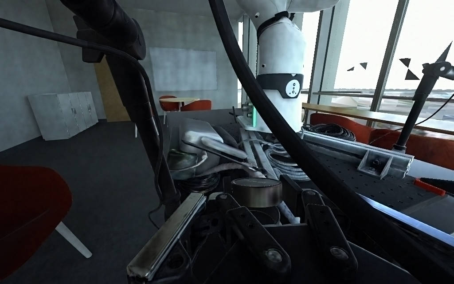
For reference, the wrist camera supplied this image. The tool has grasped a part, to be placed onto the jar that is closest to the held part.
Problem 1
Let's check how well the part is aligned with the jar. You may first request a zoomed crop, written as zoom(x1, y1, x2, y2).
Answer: zoom(220, 170, 320, 270)
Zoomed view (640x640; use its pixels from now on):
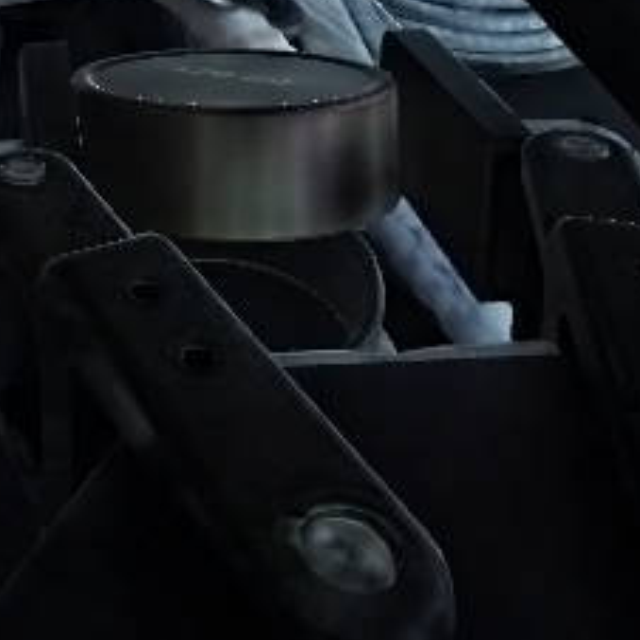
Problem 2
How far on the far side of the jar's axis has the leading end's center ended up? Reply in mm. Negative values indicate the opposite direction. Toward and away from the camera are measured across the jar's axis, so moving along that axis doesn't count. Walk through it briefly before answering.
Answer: Leading end at (233, 187), jar at (230, 264)
Gap along the axis ≈ 13.9 mm
Pushed straight on, it lands at (228, 264)
Its miss has a component of 0.7 px nearer to the camera
Scale that way ≈ 4.6 px/mm
Offset = 0.7 / 4.6 = 0.2 mm
=> -0.2
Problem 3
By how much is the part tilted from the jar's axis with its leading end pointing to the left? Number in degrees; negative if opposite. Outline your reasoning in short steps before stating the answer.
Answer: Leading end at (233, 187)
10 mm back along its center line: (231, 118)
If it were straight, that would be at (236, 129)
The difference has a component of 5.9 px to the left
At about 6.94 px/mm, that's 5.9 / 6.94 = 0.9 mm
Its tail end leans asin(0.9 / 10) = 5° that way, so its leading end points to the right
=> -5
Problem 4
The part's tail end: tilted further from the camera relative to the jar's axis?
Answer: Yes
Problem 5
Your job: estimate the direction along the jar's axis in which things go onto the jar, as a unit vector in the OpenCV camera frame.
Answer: [0.01, 0.95, 0.32]
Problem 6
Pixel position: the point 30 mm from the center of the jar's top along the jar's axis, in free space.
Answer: (240, 92)
